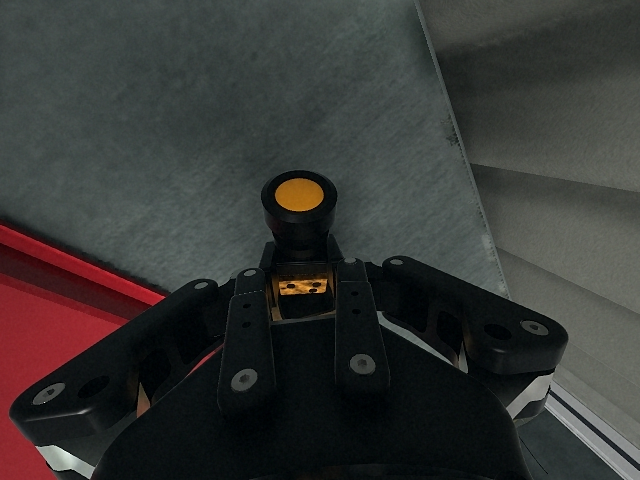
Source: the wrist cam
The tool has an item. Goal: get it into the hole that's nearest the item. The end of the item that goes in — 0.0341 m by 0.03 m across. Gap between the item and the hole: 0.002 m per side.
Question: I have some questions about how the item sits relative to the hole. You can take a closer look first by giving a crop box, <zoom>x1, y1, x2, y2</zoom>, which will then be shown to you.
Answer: <zoom>150, 110, 430, 390</zoom>
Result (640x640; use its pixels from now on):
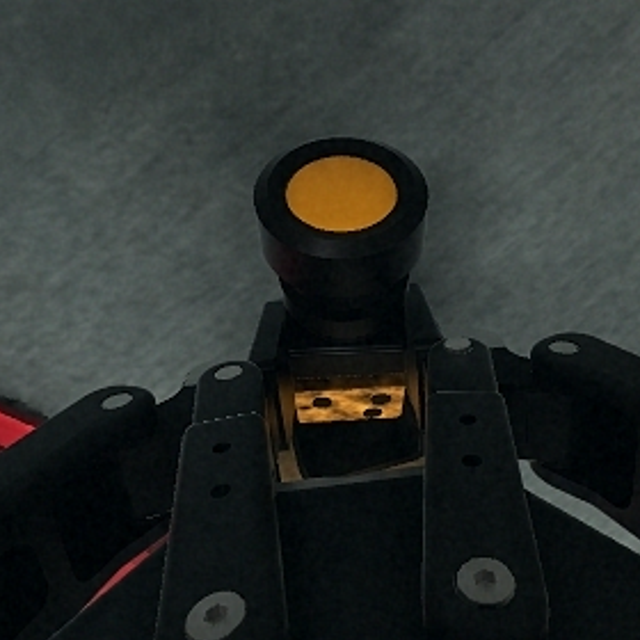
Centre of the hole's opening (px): (351, 414)
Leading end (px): (347, 367)
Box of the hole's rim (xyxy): [283, 356, 427, 485]
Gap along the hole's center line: 14.9 mm
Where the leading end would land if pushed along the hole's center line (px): (350, 400)
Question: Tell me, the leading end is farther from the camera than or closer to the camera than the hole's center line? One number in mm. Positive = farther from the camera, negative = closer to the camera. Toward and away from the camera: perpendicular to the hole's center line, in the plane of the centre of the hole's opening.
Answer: 5.2
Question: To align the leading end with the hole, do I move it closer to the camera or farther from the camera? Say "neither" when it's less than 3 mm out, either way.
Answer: Closer
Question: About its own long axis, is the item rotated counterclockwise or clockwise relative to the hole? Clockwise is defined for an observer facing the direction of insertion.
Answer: Clockwise
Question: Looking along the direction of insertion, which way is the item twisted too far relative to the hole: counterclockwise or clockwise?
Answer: clockwise
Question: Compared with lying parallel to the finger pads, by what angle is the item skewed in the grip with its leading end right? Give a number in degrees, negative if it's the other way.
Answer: -3
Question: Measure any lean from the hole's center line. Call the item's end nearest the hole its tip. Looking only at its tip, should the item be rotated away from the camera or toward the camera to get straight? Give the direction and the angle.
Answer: Toward the camera, 13°
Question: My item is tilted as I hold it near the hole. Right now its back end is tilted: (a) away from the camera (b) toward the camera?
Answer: b
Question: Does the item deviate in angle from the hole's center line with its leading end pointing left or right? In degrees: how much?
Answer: Left, 1°
